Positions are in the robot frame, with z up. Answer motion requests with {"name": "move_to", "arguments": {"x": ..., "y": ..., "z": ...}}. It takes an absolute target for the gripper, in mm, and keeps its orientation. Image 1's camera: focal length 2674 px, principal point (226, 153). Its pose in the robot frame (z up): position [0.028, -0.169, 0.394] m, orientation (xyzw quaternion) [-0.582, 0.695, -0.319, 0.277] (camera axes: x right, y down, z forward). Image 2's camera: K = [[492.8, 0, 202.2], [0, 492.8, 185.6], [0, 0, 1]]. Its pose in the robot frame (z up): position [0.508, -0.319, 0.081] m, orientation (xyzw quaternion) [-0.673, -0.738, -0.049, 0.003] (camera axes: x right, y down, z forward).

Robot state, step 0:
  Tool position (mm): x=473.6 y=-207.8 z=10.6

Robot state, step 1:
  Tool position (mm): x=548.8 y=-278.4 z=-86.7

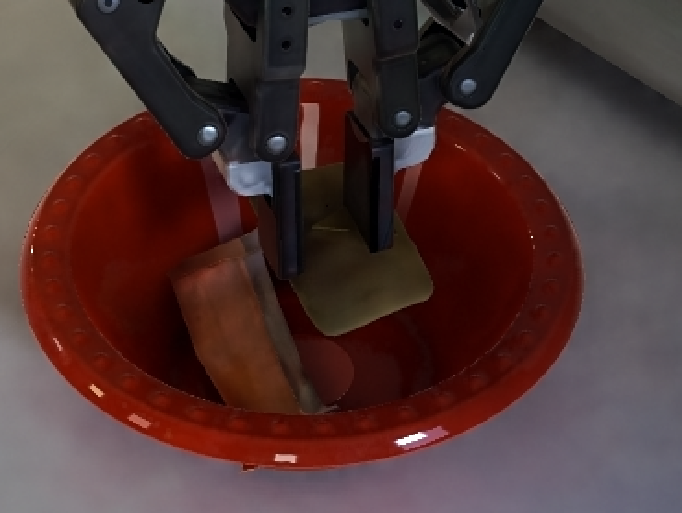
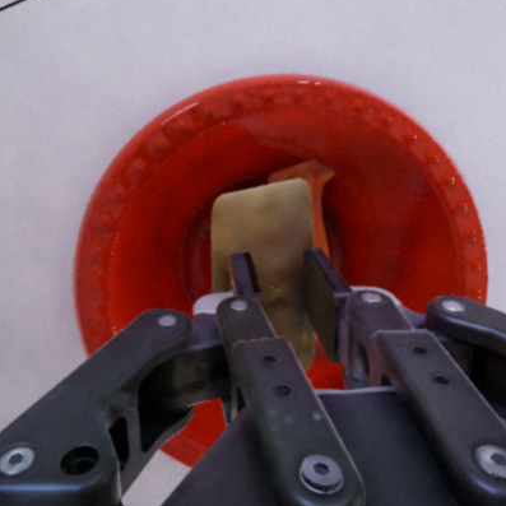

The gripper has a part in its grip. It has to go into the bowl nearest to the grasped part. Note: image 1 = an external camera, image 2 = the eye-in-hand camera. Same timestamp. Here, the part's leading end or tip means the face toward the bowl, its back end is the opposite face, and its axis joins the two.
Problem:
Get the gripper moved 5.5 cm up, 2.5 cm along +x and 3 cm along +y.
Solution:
{"name": "move_to", "arguments": {"x": 573.8, "y": -248.4, "z": -31.7}}
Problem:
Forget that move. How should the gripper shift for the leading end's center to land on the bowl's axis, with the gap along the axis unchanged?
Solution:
{"name": "move_to", "arguments": {"x": 551.8, "y": -268.5, "z": -86.7}}
